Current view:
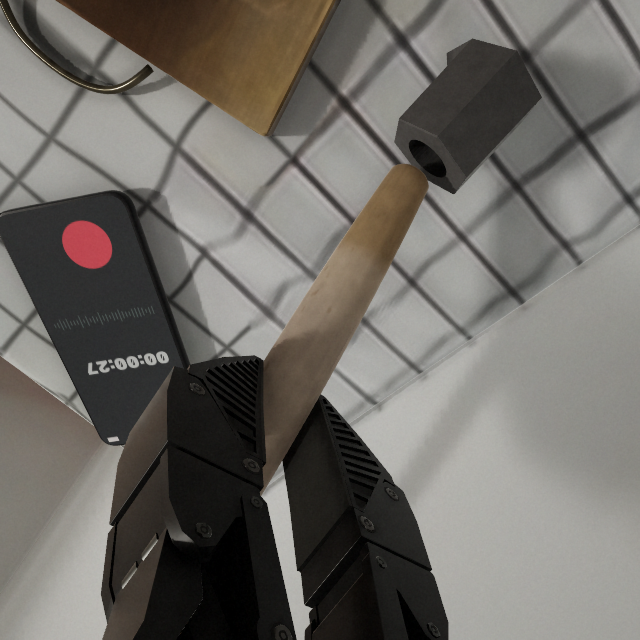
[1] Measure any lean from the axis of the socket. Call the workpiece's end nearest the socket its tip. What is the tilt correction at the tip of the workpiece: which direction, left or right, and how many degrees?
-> Right, 11°
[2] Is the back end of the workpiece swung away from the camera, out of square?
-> No
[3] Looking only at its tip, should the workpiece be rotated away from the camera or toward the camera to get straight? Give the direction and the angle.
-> Toward the camera, 12°
